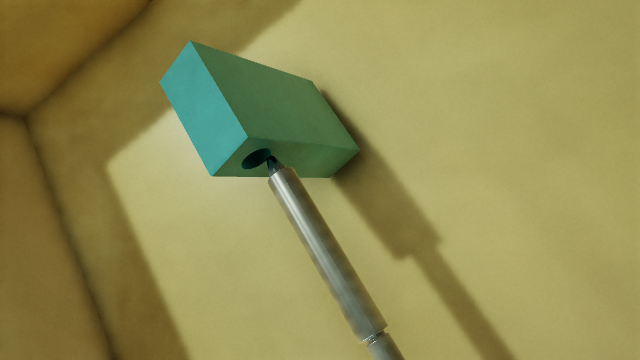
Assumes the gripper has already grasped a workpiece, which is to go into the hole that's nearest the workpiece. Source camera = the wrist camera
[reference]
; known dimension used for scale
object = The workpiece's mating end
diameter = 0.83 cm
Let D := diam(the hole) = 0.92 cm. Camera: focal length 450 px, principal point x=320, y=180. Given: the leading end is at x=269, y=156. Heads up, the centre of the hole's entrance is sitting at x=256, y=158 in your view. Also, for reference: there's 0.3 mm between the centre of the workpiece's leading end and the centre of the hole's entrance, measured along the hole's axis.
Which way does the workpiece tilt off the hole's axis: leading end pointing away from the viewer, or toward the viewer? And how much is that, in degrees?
1° away
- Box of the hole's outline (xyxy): [241, 148, 271, 169]
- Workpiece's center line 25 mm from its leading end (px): x=312, y=229
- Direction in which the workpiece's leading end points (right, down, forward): [-0.50, -0.79, 0.36]
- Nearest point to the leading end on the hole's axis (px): x=256, y=159
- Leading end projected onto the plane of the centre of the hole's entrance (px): x=268, y=155
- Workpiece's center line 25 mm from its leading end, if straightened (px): x=313, y=229
